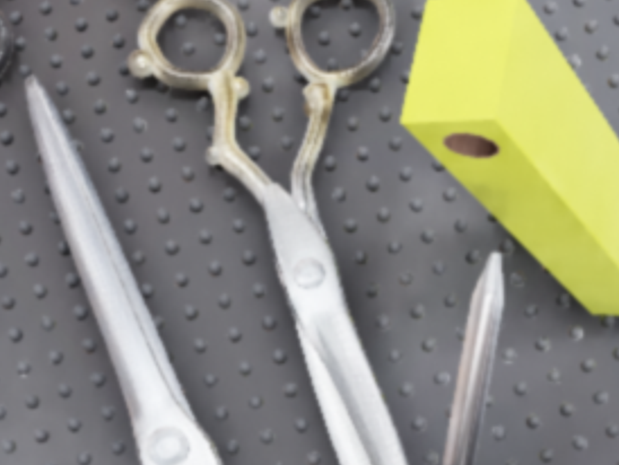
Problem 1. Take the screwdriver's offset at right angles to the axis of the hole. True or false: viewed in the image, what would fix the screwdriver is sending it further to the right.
False

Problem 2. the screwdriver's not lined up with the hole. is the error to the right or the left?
to the right

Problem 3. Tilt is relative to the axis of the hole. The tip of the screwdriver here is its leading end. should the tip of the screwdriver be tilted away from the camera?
yes
